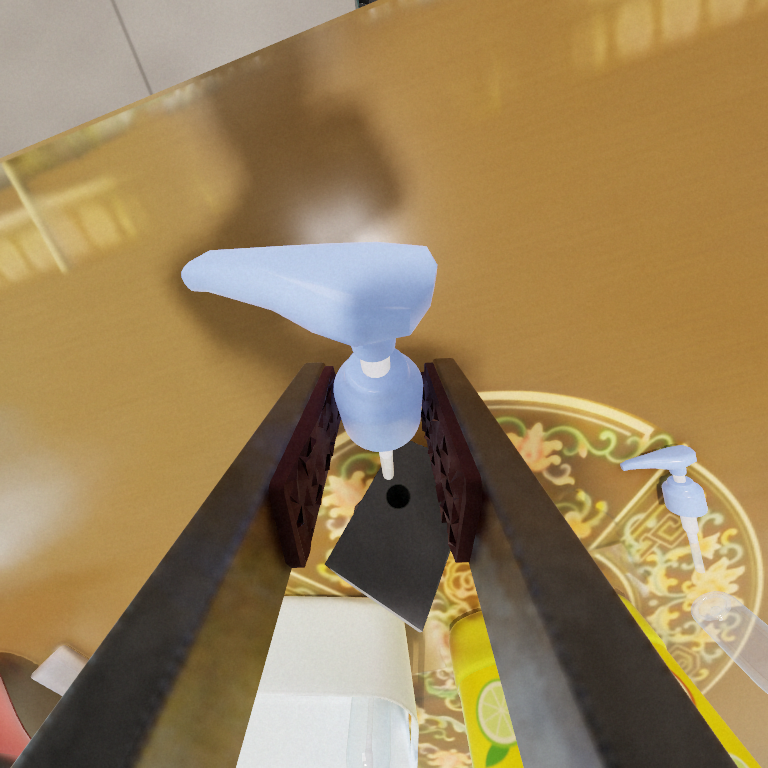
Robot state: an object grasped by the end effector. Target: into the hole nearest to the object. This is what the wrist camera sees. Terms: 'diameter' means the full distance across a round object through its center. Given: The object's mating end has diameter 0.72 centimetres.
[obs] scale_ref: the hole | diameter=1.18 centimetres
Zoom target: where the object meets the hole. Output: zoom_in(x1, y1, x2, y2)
zoom_in(340, 420, 450, 530)
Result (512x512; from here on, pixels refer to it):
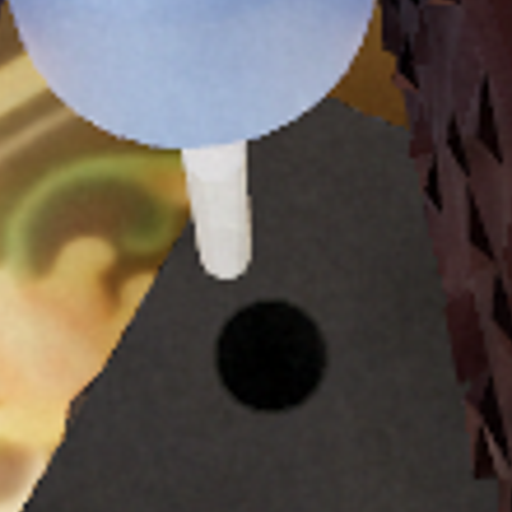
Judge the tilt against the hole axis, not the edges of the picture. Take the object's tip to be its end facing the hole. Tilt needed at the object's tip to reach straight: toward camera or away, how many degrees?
Toward, 9°
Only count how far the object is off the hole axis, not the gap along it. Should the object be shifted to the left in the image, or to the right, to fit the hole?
It should be shifted to the right.
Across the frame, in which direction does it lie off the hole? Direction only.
left
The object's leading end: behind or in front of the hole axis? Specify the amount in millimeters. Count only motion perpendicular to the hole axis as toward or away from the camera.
in front, 0.3 mm
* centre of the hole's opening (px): (270, 354)
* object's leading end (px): (225, 252)
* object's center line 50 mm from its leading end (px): (200, 28)
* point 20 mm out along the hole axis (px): (264, 279)
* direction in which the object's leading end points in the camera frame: [0.04, 0.54, 0.84]
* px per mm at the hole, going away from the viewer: 9.3
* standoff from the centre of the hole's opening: 27.7 mm
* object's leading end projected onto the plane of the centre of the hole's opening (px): (239, 360)
